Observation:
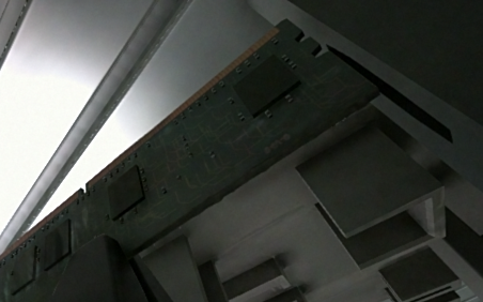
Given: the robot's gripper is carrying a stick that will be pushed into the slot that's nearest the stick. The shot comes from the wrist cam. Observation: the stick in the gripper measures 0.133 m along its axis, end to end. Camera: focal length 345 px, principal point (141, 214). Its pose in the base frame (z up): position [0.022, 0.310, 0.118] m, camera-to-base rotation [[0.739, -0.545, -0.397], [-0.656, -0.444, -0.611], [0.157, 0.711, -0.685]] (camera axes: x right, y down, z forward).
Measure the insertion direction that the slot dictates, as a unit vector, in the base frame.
[1.00, 0.00, 0.00]

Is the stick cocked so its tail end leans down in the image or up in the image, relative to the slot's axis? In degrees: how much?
up, 1 degree

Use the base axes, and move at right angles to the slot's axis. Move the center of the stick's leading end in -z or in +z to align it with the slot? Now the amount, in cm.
+z, 0.80 cm

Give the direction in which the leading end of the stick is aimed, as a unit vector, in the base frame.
[1.00, -0.01, 0.01]

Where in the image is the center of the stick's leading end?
(325, 49)

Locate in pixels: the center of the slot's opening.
(377, 83)

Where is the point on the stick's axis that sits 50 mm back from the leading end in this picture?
(119, 204)

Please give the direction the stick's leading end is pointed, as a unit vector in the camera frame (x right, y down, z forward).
[0.75, -0.53, -0.40]

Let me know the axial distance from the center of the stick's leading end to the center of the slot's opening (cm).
0.26 cm

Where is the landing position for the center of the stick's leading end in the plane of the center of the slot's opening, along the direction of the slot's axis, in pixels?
(339, 38)

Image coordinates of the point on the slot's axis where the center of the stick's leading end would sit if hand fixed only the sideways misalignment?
(362, 94)
